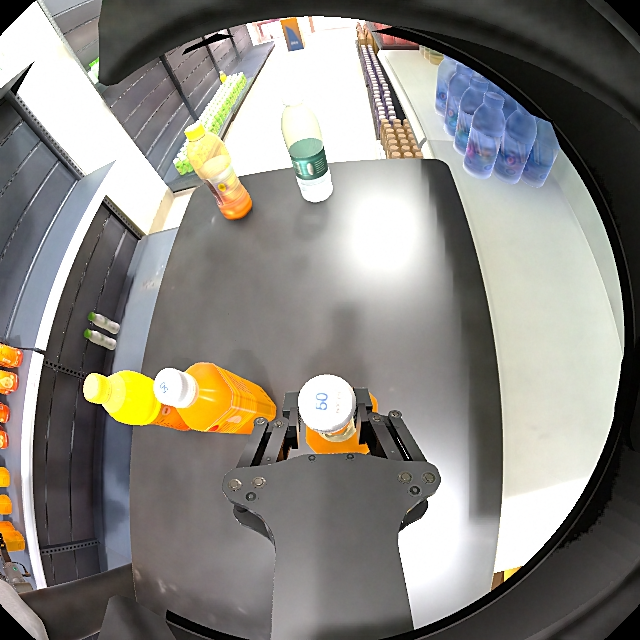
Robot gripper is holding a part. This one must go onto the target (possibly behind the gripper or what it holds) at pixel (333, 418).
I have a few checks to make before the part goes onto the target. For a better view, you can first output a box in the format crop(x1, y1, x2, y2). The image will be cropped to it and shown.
crop(270, 350, 370, 450)
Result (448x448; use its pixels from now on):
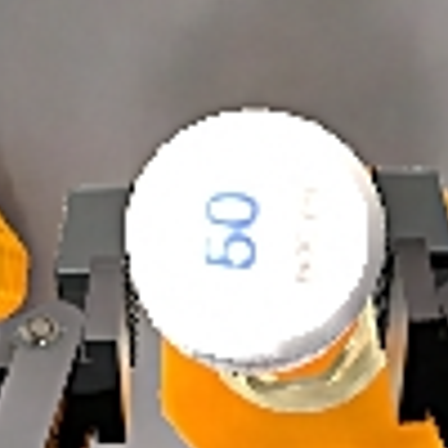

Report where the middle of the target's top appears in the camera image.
(284, 308)

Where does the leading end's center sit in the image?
(253, 258)

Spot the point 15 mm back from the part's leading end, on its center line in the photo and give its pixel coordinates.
(255, 239)

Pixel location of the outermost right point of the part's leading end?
(372, 257)

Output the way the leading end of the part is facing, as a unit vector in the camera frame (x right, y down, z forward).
[0.01, 0.44, 0.90]

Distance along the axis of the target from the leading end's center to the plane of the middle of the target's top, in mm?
Can't tell exactly when looking along the axis: probably 17 to 39 mm. A look from the side would settle it.

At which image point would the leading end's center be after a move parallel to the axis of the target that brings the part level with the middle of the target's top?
(278, 272)

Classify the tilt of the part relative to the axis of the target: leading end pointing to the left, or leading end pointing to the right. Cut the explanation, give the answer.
left

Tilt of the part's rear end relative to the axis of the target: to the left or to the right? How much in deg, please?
right, 9°

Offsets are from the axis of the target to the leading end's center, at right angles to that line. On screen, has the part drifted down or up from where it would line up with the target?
Up

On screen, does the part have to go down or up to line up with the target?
Down

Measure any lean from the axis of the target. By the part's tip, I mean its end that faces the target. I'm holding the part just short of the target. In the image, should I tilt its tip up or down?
Up
